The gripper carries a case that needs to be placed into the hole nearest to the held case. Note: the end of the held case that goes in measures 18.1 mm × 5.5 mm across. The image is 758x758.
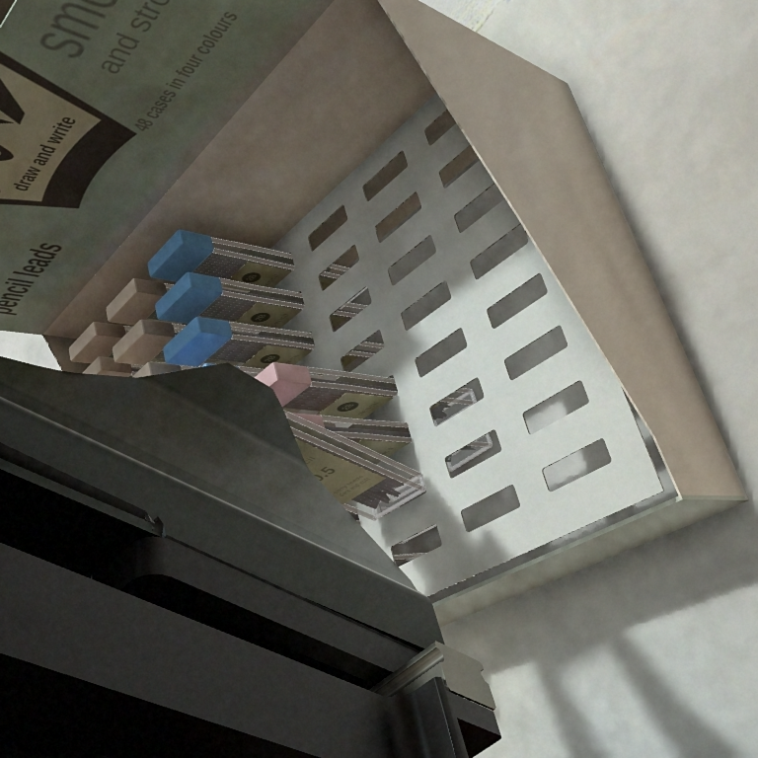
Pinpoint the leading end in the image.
(398, 497)
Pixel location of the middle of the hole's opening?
(401, 494)
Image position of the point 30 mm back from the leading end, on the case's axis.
(318, 464)
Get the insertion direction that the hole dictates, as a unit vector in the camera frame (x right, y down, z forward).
[0.72, 0.10, 0.69]
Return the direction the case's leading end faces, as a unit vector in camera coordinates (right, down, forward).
[0.64, 0.35, 0.68]
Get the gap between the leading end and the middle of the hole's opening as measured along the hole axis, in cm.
0.32 cm
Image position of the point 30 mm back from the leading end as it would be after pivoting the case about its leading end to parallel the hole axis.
(308, 496)
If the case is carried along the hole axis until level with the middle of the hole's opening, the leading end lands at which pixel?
(407, 497)
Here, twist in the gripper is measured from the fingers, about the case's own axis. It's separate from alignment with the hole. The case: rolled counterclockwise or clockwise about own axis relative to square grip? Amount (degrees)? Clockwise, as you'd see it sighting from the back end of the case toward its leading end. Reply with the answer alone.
Clockwise, 9°
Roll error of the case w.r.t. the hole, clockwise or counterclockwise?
Counterclockwise
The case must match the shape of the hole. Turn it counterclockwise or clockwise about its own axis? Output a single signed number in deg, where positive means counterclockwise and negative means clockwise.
-6
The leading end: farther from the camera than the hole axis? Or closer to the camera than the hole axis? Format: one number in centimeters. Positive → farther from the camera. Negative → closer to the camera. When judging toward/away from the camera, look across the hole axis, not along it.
-0.23
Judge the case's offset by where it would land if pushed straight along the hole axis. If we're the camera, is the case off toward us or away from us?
toward us
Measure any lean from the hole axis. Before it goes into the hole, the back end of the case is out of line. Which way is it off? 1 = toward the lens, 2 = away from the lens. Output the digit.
1
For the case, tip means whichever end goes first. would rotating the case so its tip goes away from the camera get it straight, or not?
no
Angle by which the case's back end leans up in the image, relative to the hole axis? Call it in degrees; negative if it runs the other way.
+15
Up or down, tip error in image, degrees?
Down 15°
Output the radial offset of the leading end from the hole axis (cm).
0.25 cm
